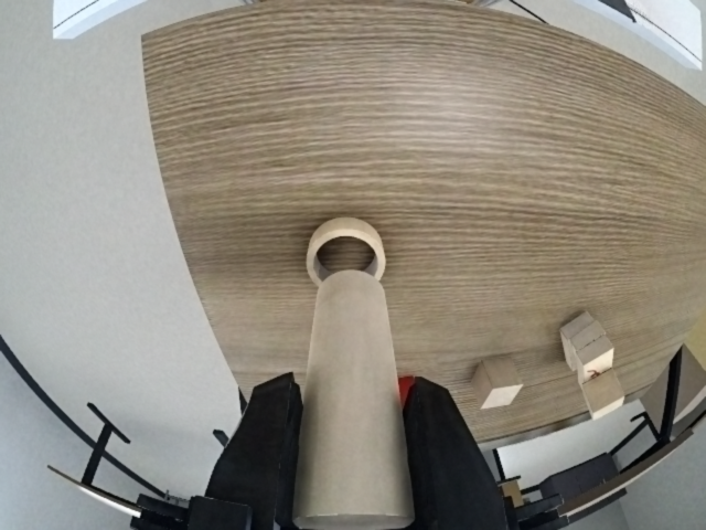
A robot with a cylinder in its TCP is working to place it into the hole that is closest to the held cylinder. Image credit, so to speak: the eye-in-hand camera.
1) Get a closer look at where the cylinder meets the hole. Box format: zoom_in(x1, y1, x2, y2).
zoom_in(170, 100, 600, 530)
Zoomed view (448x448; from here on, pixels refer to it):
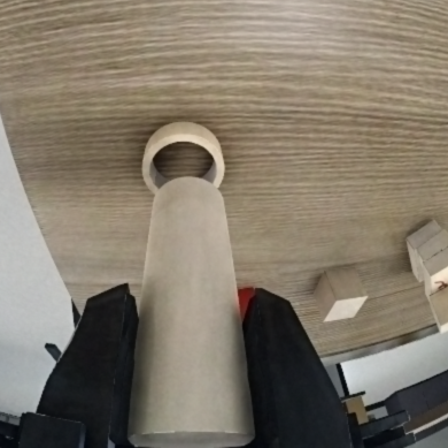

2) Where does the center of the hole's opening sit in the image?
(183,171)

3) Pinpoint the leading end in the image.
(188,206)

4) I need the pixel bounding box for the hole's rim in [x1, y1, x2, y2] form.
[150, 142, 216, 198]

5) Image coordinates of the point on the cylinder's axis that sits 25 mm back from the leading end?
(188,249)

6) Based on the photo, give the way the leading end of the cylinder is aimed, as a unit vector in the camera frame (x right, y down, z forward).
[-0.01, -0.51, 0.86]

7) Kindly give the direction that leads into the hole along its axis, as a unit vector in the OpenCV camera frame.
[-0.03, -0.53, 0.84]

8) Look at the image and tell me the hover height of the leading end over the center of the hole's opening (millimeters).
30

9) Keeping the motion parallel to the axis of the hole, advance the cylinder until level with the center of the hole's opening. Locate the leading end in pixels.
(187,168)

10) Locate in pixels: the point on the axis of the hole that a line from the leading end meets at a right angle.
(183,210)

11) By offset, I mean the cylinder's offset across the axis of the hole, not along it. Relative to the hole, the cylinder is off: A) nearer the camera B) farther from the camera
A

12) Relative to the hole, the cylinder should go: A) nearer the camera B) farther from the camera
B

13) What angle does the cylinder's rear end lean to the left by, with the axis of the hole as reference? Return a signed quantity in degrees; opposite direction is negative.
1

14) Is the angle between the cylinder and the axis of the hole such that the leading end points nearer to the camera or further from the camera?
Further

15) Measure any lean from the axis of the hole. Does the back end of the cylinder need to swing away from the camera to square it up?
Yes
